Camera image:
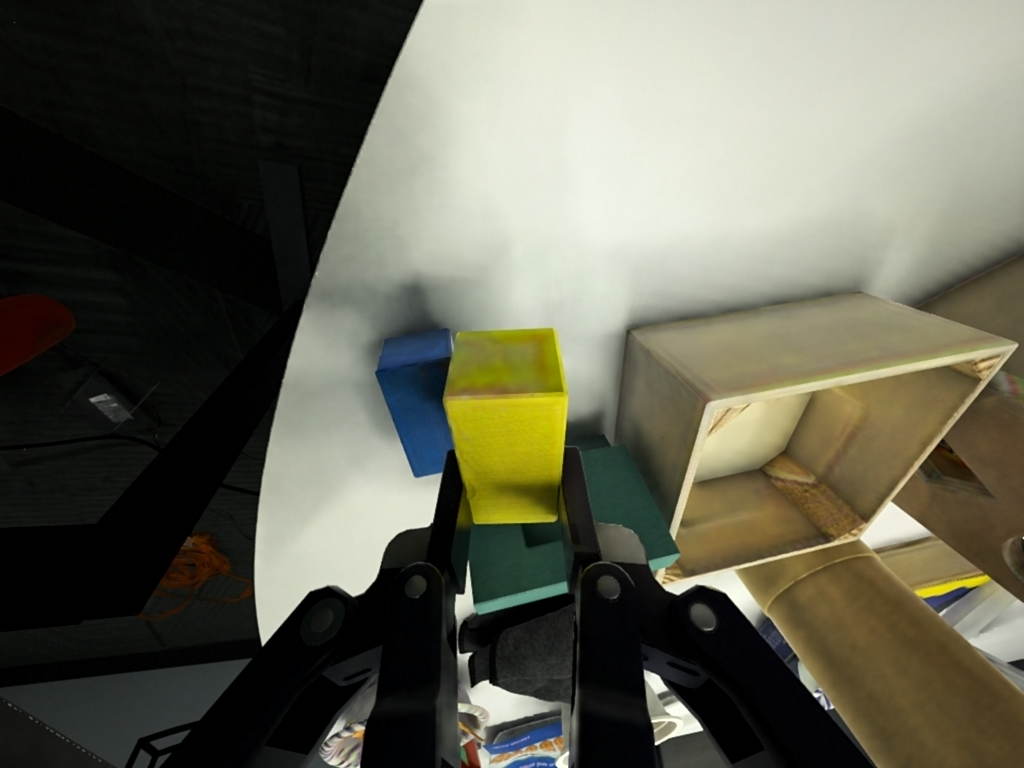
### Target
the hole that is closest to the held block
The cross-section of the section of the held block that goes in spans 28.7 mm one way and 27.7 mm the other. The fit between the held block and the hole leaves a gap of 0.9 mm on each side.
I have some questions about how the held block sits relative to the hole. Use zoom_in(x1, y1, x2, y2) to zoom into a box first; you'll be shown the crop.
zoom_in(390, 280, 750, 640)
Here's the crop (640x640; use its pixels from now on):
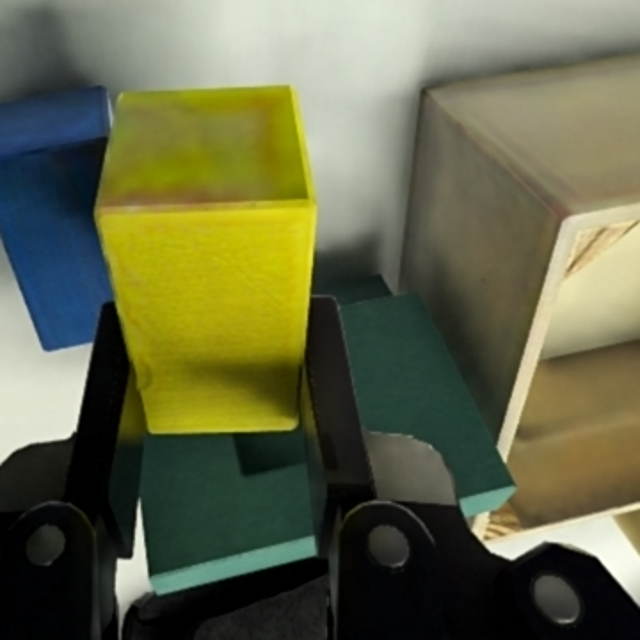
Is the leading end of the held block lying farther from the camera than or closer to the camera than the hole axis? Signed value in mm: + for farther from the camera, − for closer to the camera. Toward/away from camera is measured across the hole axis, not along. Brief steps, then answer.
Leading end at [221, 369], hole at [286, 404]
Gap along the axis ≈ 35.5 mm
Pushed straight in, it lands at [228, 434]
Its miss has a component of 31.3 px closer to the camera
Scale that way ≈ 3.96 px/mm
Offset = 31.3 / 3.96 = 7.9 mm
=> -7.9
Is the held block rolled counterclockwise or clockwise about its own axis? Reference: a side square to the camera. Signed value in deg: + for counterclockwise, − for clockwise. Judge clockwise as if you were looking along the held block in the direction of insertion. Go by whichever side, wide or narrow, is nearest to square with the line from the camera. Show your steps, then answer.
Across its leading end, its midline runs from [152, 371] to [291, 366]
Square to the camera, that would run from [151, 375] to [290, 362]
So it's rolled about 4° clockwise
=> -4
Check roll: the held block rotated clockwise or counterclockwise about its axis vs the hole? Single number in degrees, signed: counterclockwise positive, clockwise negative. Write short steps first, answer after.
Across its leading end, its midline runs from [152, 371] to [291, 366]
Matched to the hole, that would run from [152, 383] to [288, 355]
So it's rolled about 11° clockwise
=> -11
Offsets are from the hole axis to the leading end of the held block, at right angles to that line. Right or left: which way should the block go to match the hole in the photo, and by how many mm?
Right, 14.7 mm
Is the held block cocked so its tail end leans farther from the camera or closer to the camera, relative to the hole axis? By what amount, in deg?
6 degrees farther
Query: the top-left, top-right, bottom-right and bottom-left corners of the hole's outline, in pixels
[216, 364], [325, 340], [365, 448], [241, 477]
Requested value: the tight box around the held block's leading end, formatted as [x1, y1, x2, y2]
[146, 311, 297, 436]
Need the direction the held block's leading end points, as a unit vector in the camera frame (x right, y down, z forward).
[0.05, 0.74, 0.67]
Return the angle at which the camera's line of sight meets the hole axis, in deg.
23
